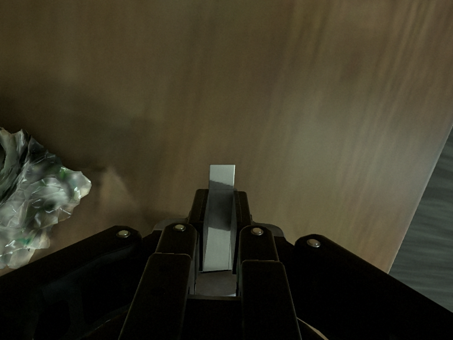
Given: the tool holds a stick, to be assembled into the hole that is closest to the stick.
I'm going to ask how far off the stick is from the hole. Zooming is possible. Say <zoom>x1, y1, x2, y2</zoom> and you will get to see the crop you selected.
<zoom>150, 160, 280, 290</zoom>
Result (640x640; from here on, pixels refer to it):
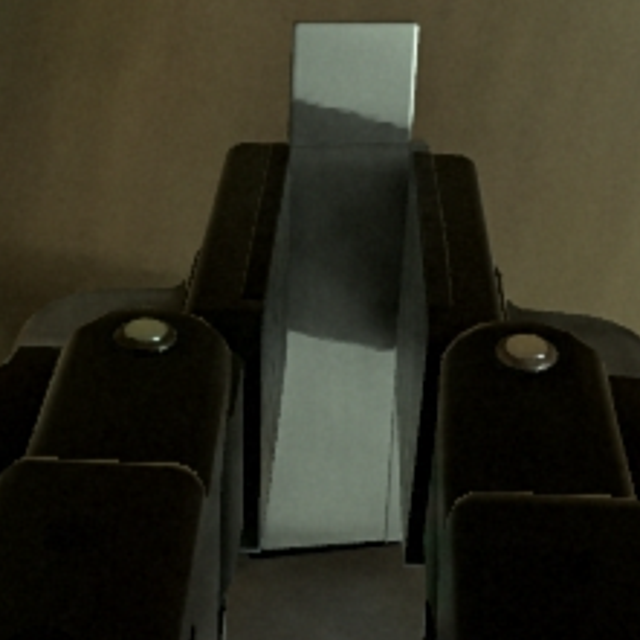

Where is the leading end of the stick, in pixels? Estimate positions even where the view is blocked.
(328, 540)

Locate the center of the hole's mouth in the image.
(325, 540)

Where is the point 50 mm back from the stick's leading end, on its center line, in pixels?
(354, 78)

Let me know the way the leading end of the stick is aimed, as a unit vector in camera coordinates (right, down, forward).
[-0.06, 0.96, 0.27]

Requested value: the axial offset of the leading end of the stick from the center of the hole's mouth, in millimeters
3.2 mm

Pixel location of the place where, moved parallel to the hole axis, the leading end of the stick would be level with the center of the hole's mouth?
(327, 566)

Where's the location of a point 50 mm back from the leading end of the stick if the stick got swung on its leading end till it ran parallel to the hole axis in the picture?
(350, 86)

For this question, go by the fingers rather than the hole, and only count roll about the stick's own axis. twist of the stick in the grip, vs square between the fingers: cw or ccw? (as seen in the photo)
ccw

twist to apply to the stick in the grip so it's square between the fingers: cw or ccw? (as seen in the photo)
cw

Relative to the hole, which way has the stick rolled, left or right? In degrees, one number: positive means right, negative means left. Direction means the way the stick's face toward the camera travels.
-2

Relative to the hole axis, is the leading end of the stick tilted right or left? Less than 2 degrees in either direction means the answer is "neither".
neither

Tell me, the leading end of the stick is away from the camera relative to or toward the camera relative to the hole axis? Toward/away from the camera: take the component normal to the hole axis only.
toward

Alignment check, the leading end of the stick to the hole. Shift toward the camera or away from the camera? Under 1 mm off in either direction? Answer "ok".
away

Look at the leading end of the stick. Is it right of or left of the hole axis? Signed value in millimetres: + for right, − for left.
0.3

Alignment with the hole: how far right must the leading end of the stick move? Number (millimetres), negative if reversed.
-0.3

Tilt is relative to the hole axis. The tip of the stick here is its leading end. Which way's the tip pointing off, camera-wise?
Toward the camera.

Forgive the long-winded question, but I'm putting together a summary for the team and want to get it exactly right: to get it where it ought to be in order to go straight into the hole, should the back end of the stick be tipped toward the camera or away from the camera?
Toward
